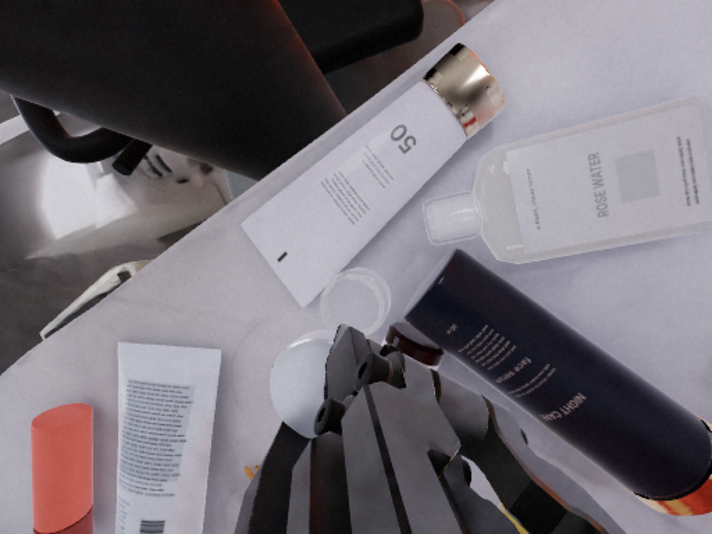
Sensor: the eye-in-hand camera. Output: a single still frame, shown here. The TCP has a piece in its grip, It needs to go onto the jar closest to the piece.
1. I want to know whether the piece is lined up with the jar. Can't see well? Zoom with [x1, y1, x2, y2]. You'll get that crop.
[200, 190, 460, 450]
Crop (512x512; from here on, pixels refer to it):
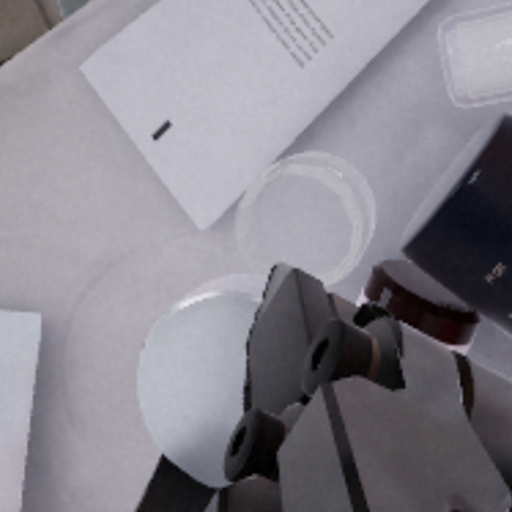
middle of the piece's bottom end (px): (250, 365)
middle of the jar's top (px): (295, 231)
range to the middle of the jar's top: 15.1 cm
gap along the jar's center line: 37 mm
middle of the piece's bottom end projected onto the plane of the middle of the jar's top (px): (295, 302)
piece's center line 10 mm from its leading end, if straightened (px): (233, 390)
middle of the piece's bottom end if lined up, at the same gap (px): (250, 273)

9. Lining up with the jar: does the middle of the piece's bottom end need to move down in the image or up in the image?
up

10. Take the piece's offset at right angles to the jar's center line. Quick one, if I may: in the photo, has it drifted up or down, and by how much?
Down, 18 mm

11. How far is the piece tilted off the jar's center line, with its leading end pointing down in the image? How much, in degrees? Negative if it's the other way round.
3

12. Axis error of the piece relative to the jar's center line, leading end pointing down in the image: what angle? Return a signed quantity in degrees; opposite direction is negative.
3
